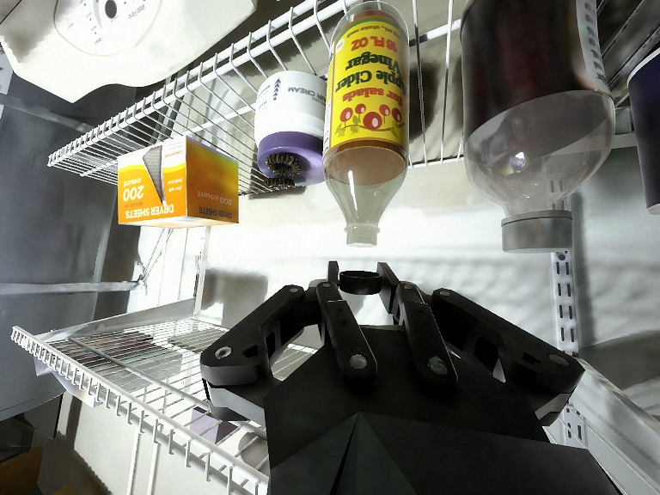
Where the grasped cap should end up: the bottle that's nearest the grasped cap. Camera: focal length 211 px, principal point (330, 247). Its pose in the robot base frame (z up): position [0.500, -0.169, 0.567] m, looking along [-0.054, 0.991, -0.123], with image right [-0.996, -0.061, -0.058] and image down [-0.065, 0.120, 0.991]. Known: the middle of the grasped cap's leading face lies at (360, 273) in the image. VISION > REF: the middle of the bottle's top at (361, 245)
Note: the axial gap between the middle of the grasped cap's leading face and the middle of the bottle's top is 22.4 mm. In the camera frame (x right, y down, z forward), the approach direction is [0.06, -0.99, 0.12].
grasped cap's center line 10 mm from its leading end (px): (359, 287)
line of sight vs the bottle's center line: 82.1°
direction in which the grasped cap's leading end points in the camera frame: [0.03, -1.00, -0.05]
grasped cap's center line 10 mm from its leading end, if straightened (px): (359, 288)

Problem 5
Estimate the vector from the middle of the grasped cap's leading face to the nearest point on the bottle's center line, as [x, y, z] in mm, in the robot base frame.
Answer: [-3.2, 16.1, 0.0]

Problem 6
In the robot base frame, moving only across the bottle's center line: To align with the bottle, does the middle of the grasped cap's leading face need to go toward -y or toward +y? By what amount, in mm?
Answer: Can't tell exactly from this view: somewhere between 12.0 mm +y and 26.0 mm +y. I'd look again from closer, or from another side.

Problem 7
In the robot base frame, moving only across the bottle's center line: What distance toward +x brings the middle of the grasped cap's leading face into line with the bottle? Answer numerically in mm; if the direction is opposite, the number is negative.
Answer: -3.2

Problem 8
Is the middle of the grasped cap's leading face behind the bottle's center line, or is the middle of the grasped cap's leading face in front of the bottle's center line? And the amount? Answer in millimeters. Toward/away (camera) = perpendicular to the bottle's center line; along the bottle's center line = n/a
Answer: Hard to tell from this view: probably between 36.0 mm in front and 12.0 mm in front. A closer look or another angle would help.

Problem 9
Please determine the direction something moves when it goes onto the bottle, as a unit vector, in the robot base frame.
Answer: [0.00, 0.00, -1.00]

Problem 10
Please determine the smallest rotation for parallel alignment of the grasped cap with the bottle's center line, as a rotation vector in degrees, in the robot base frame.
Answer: [10, 2, 0]

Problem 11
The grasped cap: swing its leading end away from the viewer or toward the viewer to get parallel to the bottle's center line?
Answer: away

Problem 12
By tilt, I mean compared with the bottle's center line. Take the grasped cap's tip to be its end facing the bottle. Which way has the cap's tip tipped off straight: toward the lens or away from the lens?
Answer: Toward the lens, by 10.3°.
